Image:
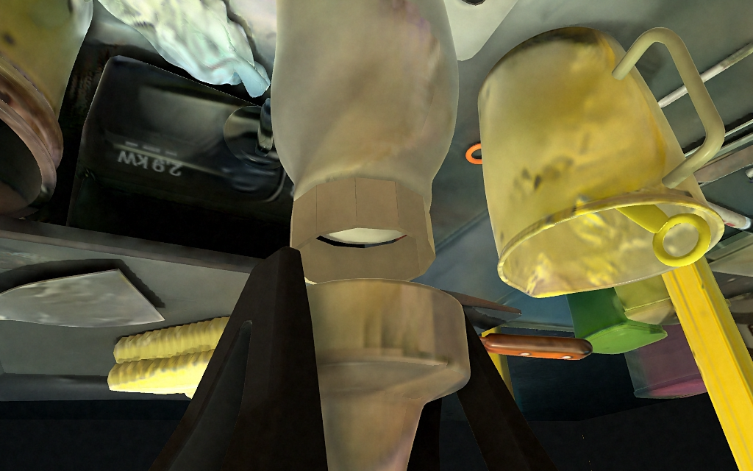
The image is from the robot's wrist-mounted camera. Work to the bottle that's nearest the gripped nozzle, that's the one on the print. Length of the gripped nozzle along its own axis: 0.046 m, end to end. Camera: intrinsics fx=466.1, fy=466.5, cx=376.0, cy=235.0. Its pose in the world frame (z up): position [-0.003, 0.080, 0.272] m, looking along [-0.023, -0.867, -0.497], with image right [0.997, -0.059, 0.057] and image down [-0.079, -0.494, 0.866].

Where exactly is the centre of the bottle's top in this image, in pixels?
(362, 262)
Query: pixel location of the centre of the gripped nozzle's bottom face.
(365, 313)
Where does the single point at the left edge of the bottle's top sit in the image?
(289, 266)
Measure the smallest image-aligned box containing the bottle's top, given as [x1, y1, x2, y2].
[289, 225, 432, 291]
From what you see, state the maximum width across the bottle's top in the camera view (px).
144
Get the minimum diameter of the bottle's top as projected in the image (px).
65
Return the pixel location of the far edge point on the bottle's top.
(363, 291)
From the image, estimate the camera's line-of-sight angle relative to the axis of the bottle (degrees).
63
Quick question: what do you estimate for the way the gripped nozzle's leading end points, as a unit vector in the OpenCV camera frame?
[-0.06, -0.86, 0.51]
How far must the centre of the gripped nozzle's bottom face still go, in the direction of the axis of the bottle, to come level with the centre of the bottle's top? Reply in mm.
18.1 mm
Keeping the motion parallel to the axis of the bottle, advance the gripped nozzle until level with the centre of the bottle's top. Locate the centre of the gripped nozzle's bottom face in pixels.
(362, 244)
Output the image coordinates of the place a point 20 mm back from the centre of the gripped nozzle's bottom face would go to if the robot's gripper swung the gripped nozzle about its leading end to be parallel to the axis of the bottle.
(370, 405)
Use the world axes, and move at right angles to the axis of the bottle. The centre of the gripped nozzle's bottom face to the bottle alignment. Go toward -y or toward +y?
-y
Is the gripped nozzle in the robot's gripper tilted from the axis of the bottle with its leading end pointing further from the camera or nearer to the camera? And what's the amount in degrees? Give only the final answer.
1° further
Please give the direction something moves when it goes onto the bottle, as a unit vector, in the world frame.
[0.00, 0.00, -1.00]
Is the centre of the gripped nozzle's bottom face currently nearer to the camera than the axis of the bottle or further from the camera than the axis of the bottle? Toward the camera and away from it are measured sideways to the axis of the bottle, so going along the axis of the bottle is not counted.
Nearer
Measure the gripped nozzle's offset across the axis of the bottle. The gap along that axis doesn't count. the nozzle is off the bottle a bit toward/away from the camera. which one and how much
toward, 10.1 mm
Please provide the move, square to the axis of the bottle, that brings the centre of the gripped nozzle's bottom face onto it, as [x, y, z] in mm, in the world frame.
[-0.9, -10.0, 0.0]
